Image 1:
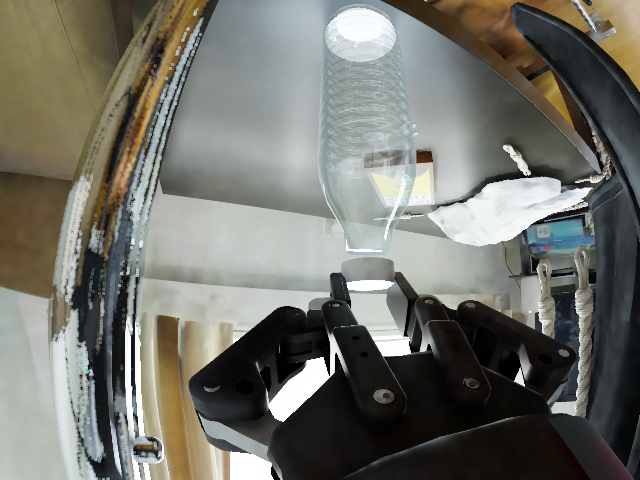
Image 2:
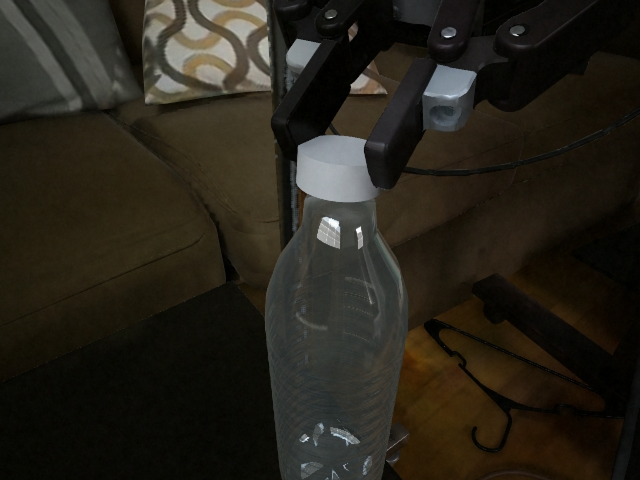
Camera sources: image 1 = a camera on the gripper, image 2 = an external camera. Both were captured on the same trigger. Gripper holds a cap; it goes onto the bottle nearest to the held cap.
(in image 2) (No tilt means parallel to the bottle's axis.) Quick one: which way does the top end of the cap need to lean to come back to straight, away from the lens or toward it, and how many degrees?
Toward the lens, 6°
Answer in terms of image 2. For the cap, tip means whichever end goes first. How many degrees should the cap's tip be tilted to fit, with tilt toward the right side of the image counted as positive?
4°
